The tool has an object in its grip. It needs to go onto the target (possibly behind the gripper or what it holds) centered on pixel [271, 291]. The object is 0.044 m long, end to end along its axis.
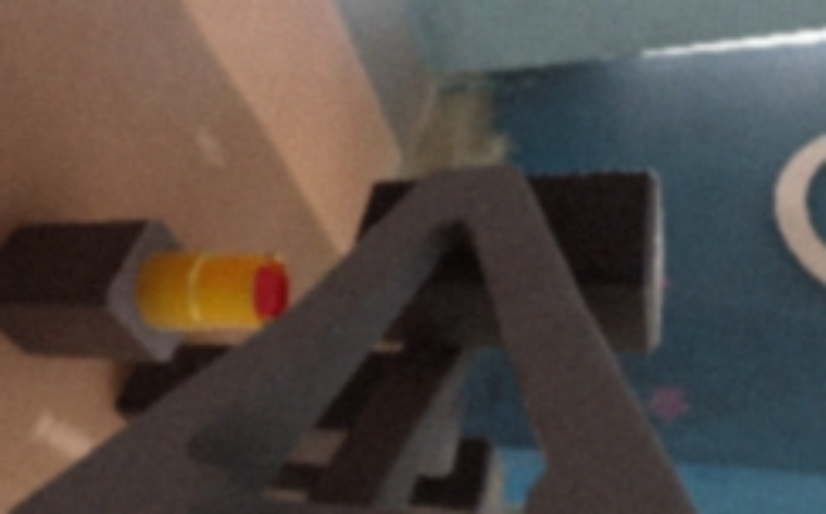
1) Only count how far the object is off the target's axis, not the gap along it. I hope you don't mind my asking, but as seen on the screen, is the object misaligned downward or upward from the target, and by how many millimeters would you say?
Upward, 5.0 mm
